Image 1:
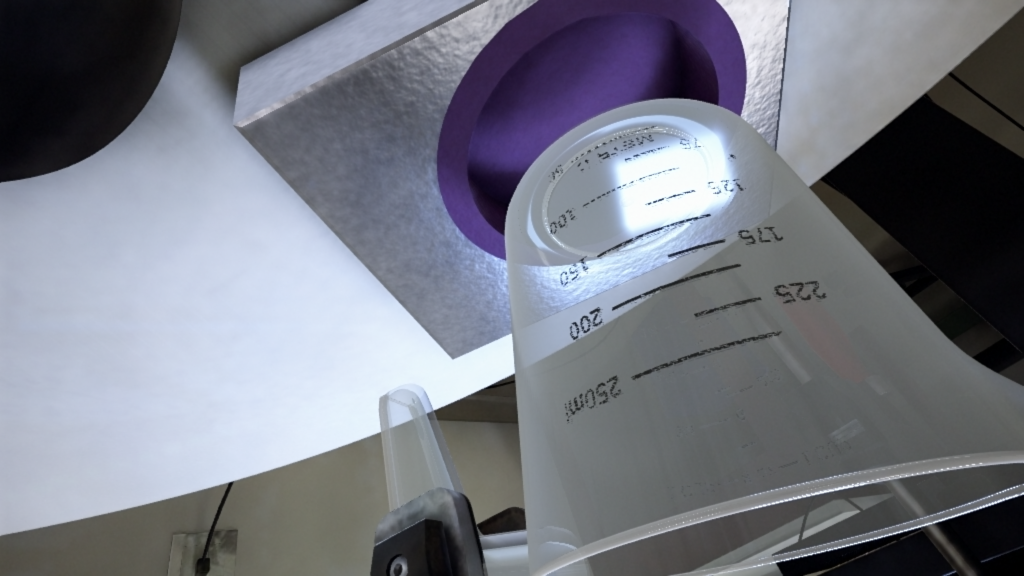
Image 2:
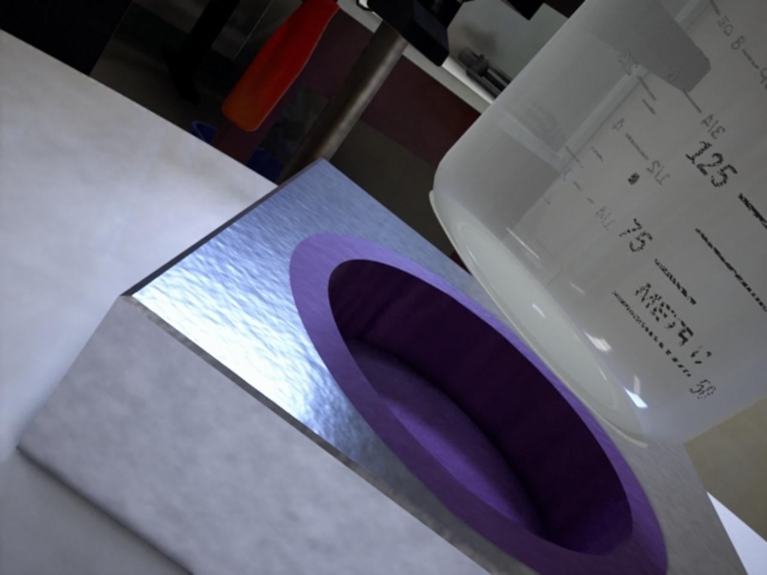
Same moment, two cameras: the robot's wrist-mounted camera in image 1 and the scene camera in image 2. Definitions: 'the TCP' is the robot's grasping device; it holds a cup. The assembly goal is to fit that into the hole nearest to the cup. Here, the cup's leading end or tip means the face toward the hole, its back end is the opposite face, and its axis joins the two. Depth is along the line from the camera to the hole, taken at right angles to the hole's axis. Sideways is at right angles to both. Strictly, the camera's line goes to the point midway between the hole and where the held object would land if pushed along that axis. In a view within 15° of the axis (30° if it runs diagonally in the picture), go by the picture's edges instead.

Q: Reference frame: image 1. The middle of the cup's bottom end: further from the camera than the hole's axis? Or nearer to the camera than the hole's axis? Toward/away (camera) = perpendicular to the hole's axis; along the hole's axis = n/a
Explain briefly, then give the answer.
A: Image 1: leading end at (626, 198), hole at (594, 152)
Image 2: leading end at (533, 315), hole at (484, 388)
Let g be the gap along the axis, d the offset away from image 1's camera, and s the offset to the right in image 1
s ≈ 0.0 mm
In image 1 it looks 14.9 mm out along the axis: 0.67 g + 0.75 d = 14.9
In image 2 it looks 16.7 mm out along the axis: 0.94 g + 0.28 d - 0.18 s = 16.7
Solving: g = 16.1 mm, d = 5.4 mm
So: Further
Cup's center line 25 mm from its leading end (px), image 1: (655, 270)
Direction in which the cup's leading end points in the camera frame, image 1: [-0.15, -0.79, 0.59]
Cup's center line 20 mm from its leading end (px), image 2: (617, 247)
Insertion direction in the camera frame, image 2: [-0.61, 0.73, 0.32]
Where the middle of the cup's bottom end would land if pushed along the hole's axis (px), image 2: (479, 372)
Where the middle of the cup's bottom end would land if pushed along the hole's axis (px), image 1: (603, 164)
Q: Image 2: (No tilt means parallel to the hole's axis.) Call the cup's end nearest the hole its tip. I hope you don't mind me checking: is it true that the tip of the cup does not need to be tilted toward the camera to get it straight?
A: Yes
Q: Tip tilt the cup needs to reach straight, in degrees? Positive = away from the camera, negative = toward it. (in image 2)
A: +4°
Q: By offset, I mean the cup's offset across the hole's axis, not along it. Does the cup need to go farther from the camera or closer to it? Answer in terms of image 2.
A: Closer to the camera, by 4.7 mm.
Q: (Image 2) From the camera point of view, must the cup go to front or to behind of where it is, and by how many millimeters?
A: To front, 4.7 mm
